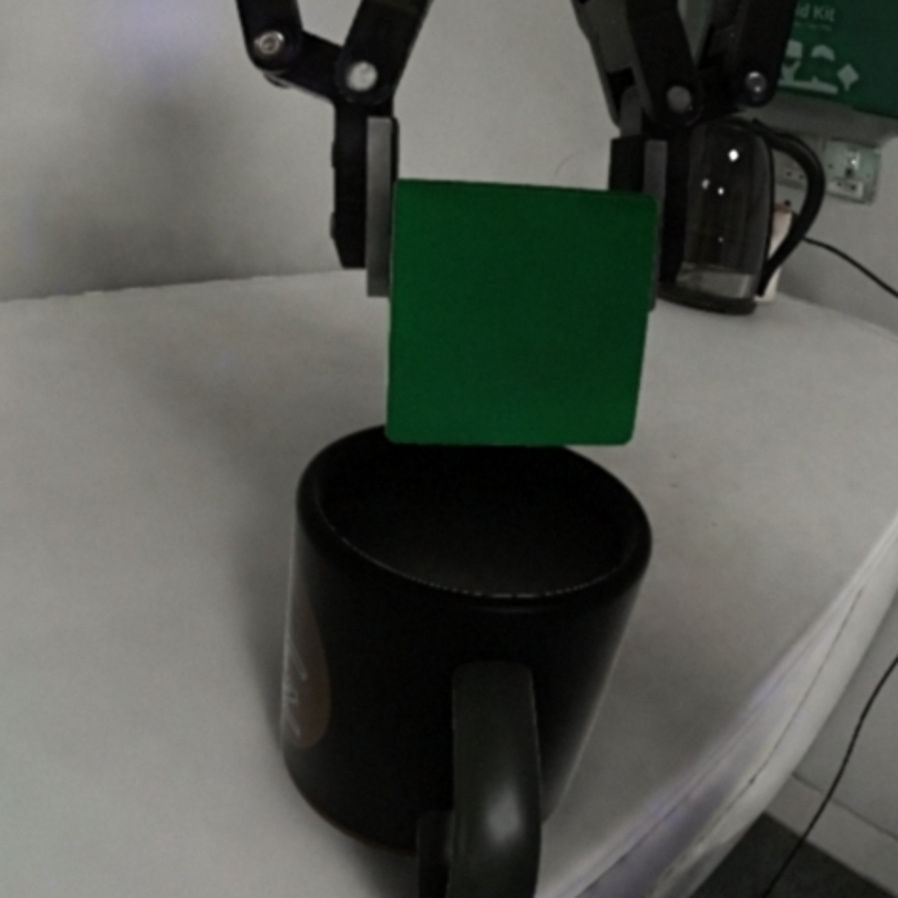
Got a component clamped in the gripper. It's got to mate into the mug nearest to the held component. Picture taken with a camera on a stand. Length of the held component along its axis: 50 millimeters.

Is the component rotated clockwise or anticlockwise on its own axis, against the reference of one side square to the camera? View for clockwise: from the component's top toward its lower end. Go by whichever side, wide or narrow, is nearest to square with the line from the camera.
Anticlockwise
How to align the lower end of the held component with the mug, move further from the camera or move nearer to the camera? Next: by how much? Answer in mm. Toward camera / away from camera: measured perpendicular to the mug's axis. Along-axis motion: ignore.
0 mm
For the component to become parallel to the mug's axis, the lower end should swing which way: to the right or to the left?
Left
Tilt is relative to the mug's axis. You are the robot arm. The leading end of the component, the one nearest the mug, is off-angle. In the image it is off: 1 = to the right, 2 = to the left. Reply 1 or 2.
1
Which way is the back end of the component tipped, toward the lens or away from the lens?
Away from the lens
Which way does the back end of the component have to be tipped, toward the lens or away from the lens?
Toward the lens
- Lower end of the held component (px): [494, 407]
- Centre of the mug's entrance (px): [478, 493]
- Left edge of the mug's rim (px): [321, 463]
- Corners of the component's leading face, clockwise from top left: [384, 374], [573, 379], [633, 448], [385, 445]
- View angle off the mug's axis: 61 deg
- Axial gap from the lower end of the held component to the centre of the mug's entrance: 23 mm
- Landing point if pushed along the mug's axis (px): [479, 494]
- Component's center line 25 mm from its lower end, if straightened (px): [512, 301]
